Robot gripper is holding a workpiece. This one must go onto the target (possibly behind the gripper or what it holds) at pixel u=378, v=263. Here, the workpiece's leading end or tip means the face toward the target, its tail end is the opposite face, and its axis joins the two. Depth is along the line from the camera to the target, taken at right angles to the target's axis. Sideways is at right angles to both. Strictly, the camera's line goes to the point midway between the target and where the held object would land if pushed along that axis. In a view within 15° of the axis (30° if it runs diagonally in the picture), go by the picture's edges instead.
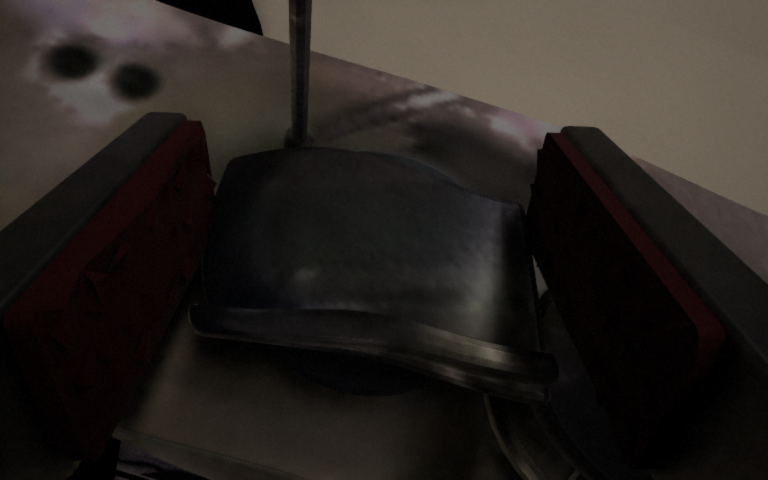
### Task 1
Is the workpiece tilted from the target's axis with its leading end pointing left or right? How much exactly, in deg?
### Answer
right, 10 degrees
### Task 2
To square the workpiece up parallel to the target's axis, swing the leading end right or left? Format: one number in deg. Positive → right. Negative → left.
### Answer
-10
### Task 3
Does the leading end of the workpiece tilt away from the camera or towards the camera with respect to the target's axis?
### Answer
towards
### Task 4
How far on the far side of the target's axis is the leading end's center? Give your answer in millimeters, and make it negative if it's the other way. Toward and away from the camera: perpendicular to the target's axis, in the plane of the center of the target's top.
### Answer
-0.5
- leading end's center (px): (377, 256)
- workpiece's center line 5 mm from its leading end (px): (378, 242)
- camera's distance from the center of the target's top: 7.8 cm
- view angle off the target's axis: 15 degrees
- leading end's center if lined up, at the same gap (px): (382, 255)
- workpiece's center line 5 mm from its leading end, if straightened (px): (382, 247)
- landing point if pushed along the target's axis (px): (373, 264)
